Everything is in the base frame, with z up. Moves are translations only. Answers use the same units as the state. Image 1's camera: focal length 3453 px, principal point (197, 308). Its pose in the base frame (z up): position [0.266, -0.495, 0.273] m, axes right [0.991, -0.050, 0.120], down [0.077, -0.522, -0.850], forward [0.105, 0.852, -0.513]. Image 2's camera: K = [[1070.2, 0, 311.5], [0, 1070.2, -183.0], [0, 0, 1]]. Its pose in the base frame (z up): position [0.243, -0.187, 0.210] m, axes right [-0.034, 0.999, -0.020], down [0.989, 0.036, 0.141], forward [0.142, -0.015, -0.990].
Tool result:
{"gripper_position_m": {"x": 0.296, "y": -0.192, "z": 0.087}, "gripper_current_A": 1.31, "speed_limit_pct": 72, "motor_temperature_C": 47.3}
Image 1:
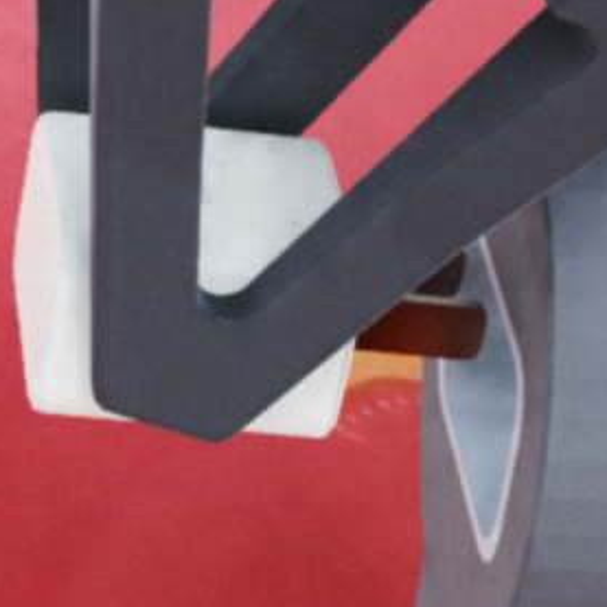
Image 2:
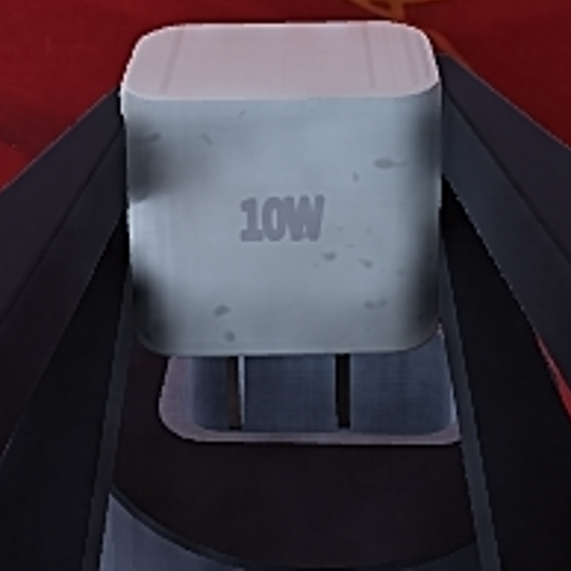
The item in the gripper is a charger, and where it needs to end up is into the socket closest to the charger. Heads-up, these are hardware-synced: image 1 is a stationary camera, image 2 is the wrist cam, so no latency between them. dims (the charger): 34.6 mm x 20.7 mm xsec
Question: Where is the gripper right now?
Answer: {"x": 0.296, "y": -0.192, "z": 0.087}
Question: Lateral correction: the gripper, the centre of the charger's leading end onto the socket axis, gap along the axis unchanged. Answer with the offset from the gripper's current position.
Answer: {"x": 0.000, "y": 0.004, "z": -0.012}
